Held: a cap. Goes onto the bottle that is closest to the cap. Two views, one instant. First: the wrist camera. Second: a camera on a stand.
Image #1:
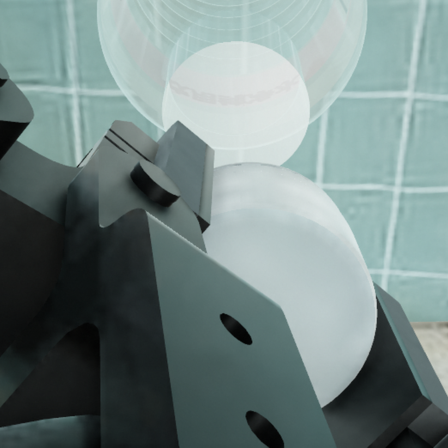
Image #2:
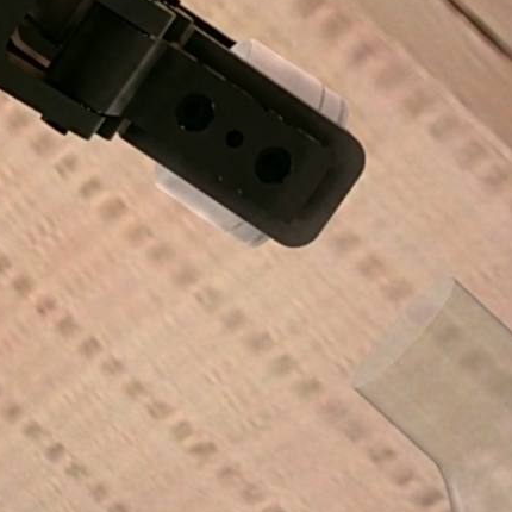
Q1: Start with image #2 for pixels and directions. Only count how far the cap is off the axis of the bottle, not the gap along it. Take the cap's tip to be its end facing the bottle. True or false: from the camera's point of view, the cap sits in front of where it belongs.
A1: False
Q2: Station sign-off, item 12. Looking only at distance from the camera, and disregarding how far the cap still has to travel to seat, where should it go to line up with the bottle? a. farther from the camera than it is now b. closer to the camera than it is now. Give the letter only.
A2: b
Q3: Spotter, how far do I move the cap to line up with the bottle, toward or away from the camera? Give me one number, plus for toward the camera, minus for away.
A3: +7.9 mm
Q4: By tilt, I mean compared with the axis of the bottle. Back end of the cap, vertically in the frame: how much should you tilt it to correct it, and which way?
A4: 9°, up
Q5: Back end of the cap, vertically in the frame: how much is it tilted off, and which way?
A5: 9°, down
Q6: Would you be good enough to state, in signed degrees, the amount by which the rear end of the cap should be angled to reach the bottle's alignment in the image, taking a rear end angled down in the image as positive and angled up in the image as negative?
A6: -9°
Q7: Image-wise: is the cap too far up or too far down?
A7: Too far up
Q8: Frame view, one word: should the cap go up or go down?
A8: down
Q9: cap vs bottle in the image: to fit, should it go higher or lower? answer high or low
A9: low
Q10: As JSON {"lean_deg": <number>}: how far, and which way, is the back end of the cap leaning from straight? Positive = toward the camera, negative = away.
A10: {"lean_deg": 6}
